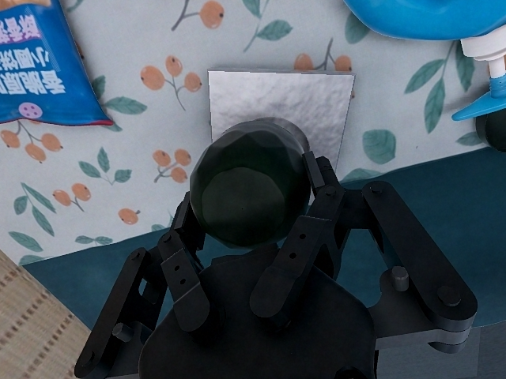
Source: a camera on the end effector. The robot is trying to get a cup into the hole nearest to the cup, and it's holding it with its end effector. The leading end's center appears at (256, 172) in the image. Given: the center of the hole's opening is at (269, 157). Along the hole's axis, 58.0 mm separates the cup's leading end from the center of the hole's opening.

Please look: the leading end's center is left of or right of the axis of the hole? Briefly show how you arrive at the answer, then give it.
Leading end at (256, 172), hole at (269, 157)
Gap along the axis ≈ 58.0 mm
Pushed straight in, it lands at (258, 146)
Its miss has a component of 11.3 px left
Scale that way ≈ 1.01 px/mm
Offset = 11.3 / 1.01 = 11.2 mm
Answer: left
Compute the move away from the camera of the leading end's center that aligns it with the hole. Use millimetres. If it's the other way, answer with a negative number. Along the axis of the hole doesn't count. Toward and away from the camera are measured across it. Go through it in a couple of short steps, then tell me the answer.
Leading end at (256, 172), hole at (269, 157)
Gap along the axis ≈ 58.0 mm
Pushed straight in, it lands at (258, 146)
Its miss has a component of 10.7 px closer to the camera
Scale that way ≈ 0.95 px/mm
Offset = 10.7 / 0.95 = 11.3 mm
Answer: 11.3
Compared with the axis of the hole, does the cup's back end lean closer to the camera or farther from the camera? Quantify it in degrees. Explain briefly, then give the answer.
If it were straight, the cup would be seen about 26° from end-on
It's seen about 17° from end-on
Its back end leans 26 - 17 = 9° closer to the camera, so its leading end points farther from the camera
Answer: 9° closer
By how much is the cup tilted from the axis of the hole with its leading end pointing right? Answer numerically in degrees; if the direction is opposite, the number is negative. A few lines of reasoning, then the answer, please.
Leading end at (256, 172)
50 mm back along its center line: (247, 195)
If it were straight, that would be at (253, 208)
The difference has a component of 6.2 px left
At about 1.68 px/mm, that's 6.2 / 1.68 = 3.7 mm
Its back end leans asin(3.7 / 50) = 4° that way, so its leading end points right
Answer: 4
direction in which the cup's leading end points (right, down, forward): [0.12, -0.34, 0.93]
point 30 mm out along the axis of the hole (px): (269, 170)
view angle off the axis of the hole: 22°
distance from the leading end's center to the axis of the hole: 15.8 mm
